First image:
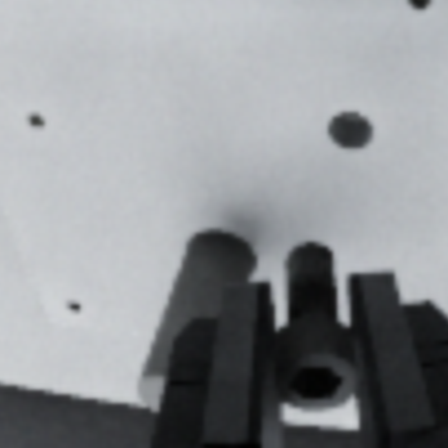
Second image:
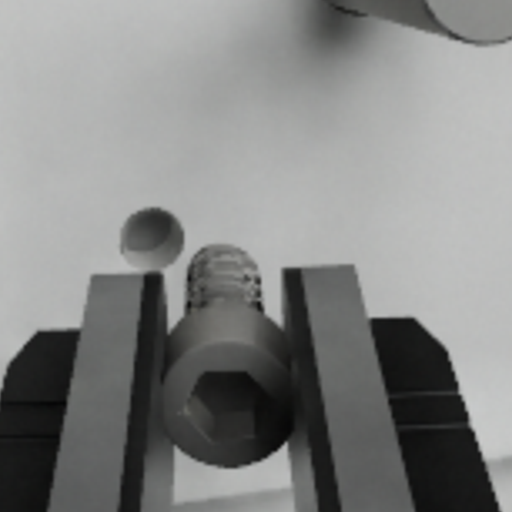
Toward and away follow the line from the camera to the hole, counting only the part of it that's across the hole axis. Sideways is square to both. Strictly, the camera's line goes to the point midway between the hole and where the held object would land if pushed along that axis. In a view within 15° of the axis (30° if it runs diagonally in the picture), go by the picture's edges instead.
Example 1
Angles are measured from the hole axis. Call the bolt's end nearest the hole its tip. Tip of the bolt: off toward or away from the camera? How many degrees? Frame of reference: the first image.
Away, 8°

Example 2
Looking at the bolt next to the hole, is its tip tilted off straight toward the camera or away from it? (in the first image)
Its tip is tilted off away from the camera.

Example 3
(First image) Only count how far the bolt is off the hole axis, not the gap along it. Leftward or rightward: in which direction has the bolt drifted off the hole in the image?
Leftward

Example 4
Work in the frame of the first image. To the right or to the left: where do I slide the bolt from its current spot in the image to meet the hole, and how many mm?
To the right, 2.8 mm

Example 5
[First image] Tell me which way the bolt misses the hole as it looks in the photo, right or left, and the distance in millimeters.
Left, 2.8 millimeters

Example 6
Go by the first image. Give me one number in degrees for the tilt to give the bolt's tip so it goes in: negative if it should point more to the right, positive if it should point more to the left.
-10°

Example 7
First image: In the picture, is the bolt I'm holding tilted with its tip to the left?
Yes

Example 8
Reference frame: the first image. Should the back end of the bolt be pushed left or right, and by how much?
Left, 10°

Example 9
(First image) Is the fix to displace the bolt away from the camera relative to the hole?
No

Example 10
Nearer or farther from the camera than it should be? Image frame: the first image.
farther

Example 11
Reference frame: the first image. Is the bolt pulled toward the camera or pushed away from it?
pushed
